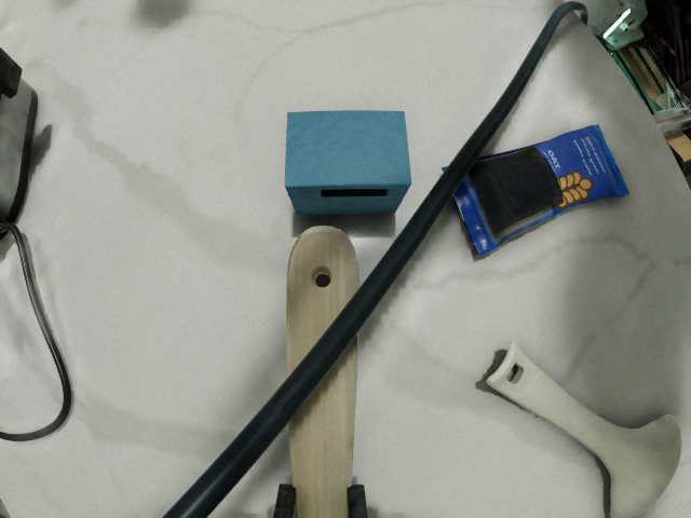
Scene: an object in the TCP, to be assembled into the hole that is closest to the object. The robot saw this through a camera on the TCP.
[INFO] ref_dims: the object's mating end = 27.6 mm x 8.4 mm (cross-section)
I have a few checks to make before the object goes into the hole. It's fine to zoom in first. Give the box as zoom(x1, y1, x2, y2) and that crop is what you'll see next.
zoom(130, 120, 520, 510)
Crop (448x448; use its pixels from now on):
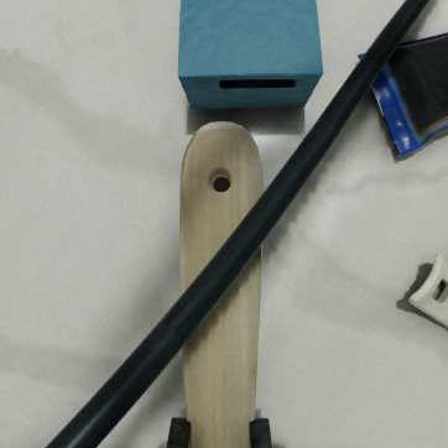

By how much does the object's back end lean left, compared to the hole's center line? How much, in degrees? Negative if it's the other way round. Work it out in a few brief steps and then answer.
Leading end at (223, 122)
50 mm back along its center line: (218, 269)
If it were straight, that would be at (226, 269)
The difference has a component of 8.1 px left
At about 2.98 px/mm, that's 8.1 / 2.98 = 2.7 mm
Its back end leans asin(2.7 / 50) = 3° that way, so its leading end points right
So: 3

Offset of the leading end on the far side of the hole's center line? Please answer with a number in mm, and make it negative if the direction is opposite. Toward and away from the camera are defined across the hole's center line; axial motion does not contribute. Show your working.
Leading end at (223, 122), hole at (258, 83)
Gap along the axis ≈ 15.8 mm
Pushed straight in, it lands at (223, 80)
Its miss has a component of 4.6 px to the near side
Scale that way ≈ 0.93 px/mm
Offset = 4.6 / 0.93 = 4.9 mm
So: -4.9

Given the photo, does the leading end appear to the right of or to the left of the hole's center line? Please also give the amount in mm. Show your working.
Leading end at (223, 122), hole at (258, 83)
Gap along the axis ≈ 15.8 mm
Pushed straight in, it lands at (223, 80)
Its miss has a component of 35.0 px left
Scale that way ≈ 2.77 px/mm
Offset = 35.0 / 2.77 = 12.6 mm
So: 12.6 mm left

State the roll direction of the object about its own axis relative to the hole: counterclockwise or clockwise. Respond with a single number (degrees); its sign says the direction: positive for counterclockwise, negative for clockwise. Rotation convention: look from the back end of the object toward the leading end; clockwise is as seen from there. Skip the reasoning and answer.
-2

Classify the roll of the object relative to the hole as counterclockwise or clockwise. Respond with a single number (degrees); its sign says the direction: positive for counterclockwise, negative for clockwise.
-2

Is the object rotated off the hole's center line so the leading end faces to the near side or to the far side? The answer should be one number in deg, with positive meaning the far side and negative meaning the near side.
-1

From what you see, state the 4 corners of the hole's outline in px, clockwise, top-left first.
(218, 80), (298, 79), (295, 87), (219, 88)

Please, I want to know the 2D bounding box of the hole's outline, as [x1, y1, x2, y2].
[218, 79, 298, 88]

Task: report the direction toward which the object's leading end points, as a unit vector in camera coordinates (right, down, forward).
[0.03, -0.99, 0.14]

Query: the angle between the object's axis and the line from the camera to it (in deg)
77

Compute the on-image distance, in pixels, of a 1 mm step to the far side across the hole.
0.9

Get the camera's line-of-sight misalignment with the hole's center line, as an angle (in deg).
71

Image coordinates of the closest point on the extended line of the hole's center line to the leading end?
(259, 125)
